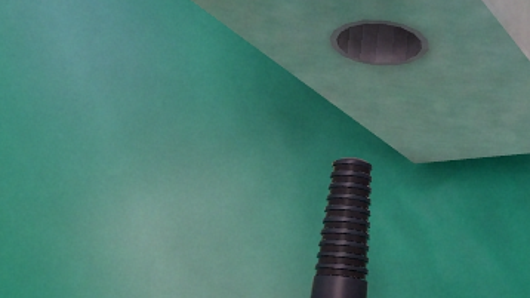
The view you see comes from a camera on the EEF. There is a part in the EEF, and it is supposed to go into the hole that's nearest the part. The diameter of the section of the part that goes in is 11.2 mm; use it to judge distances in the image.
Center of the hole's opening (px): (379, 44)
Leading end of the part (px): (352, 160)
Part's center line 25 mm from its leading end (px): (340, 277)
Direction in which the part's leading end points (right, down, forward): [0.11, -0.98, 0.14]
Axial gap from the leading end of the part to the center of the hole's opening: 21 mm
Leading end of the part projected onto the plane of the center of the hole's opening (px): (362, 69)
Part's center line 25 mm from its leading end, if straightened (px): (340, 276)

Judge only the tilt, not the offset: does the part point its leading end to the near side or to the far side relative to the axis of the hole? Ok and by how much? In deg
Near side, 5°

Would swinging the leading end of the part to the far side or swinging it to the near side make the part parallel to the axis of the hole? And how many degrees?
Far side, 5°

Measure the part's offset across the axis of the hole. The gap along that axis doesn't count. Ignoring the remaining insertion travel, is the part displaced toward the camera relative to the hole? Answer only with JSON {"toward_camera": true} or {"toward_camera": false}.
{"toward_camera": false}

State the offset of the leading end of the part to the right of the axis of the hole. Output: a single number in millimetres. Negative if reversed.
-3

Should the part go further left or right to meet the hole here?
right
